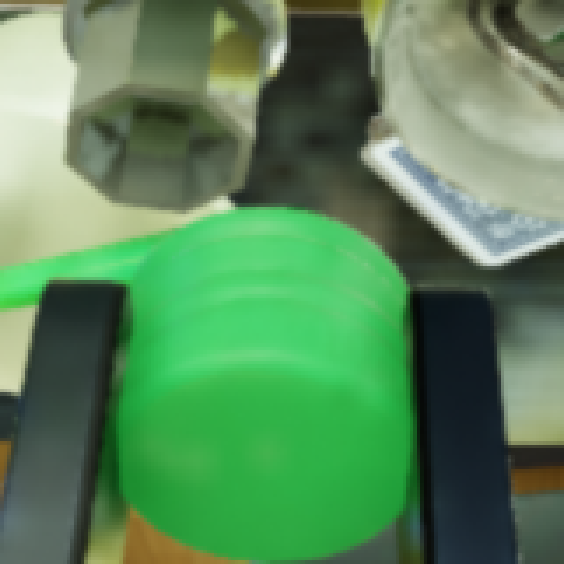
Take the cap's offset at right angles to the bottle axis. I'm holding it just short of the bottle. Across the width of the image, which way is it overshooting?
To the right.
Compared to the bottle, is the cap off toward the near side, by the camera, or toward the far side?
Toward the near side, 3 mm.
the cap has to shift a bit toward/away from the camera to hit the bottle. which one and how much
away, 3 mm
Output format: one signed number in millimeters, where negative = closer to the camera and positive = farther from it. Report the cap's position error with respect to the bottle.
-3
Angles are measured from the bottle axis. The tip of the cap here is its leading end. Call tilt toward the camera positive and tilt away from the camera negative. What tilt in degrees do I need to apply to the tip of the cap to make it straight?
+9.0°
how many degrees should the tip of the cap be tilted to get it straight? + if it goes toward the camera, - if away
+9.0°
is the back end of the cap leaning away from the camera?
no
